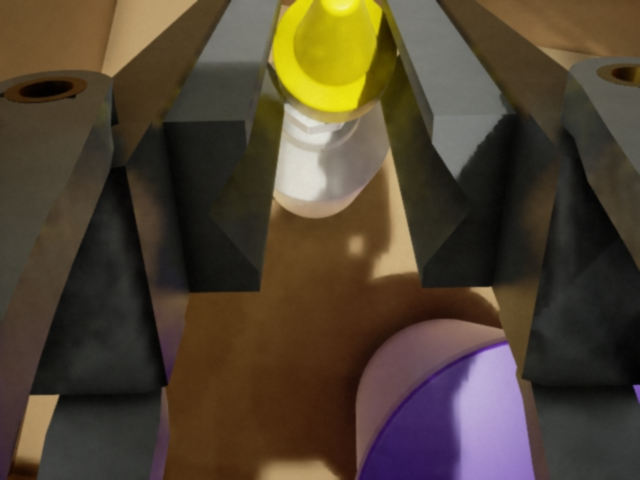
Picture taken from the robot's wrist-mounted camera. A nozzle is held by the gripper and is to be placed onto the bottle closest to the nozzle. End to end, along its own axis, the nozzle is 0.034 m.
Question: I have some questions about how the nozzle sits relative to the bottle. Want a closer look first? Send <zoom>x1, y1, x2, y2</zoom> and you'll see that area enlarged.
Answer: <zoom>190, 0, 400, 210</zoom>
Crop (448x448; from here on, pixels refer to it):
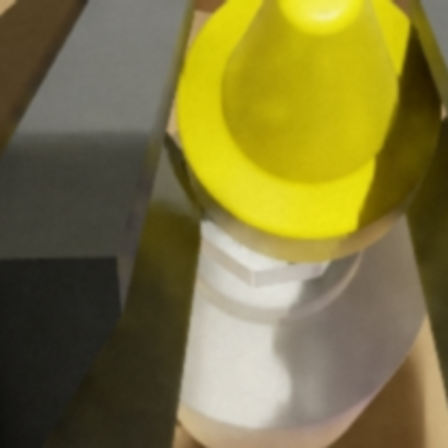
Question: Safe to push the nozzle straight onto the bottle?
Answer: No. Move the nozzle 0.0027 m left and 0.0028 m down in the image. Then push it straight on.
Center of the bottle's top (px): (272, 179)
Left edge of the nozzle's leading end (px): (184, 144)
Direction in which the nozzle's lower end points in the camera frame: [-0.01, 0.01, 1.00]
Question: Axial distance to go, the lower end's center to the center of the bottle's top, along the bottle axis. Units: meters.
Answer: Unclear from nearly end-on: roughly 0.0000 to 0.0100 m. A look from the side would help.
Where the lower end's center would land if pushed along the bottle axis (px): (305, 146)
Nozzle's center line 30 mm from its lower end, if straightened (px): (319, 9)
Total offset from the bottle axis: 0.0039 m
